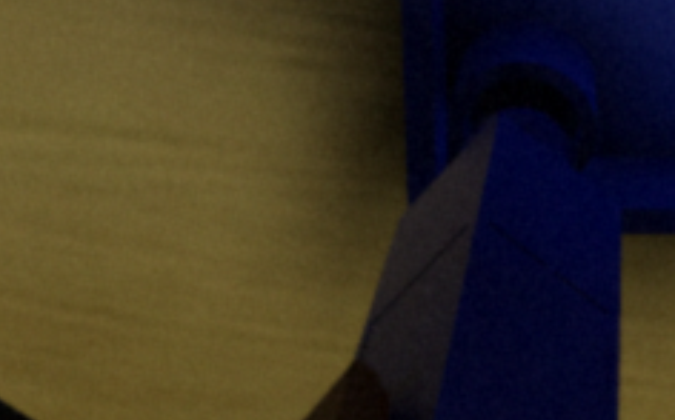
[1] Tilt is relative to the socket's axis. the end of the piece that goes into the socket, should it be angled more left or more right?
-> left
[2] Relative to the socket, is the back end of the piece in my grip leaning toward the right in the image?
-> No
